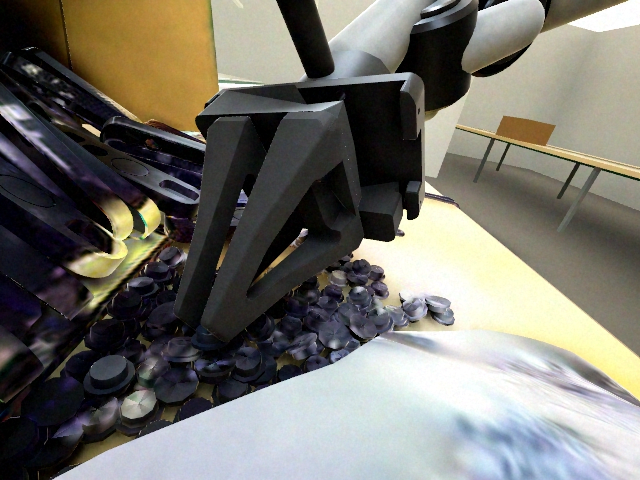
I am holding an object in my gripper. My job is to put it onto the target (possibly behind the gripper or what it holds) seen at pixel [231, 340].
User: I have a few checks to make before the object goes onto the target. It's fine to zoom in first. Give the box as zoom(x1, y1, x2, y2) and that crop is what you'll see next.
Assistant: zoom(140, 270, 280, 410)
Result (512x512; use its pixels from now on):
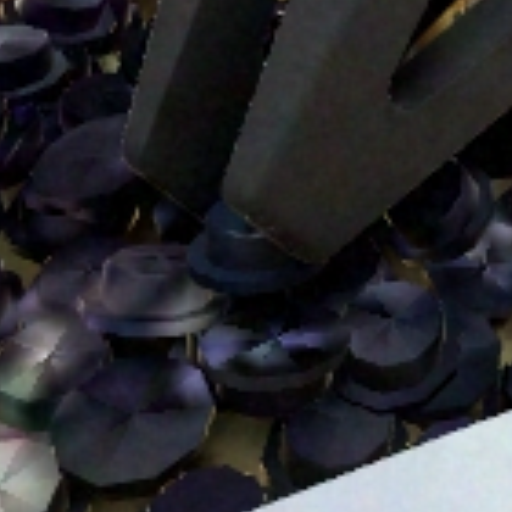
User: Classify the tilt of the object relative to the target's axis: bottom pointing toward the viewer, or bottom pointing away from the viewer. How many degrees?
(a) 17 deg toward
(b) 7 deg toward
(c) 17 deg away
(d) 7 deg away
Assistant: a
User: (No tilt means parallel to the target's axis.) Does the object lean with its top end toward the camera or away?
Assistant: away
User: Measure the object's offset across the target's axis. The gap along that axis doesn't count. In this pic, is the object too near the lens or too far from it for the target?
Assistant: Too near
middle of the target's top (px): (336, 258)
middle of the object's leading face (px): (259, 257)
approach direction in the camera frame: [-0.19, 0.88, 0.44]
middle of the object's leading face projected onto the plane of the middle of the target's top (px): (257, 301)
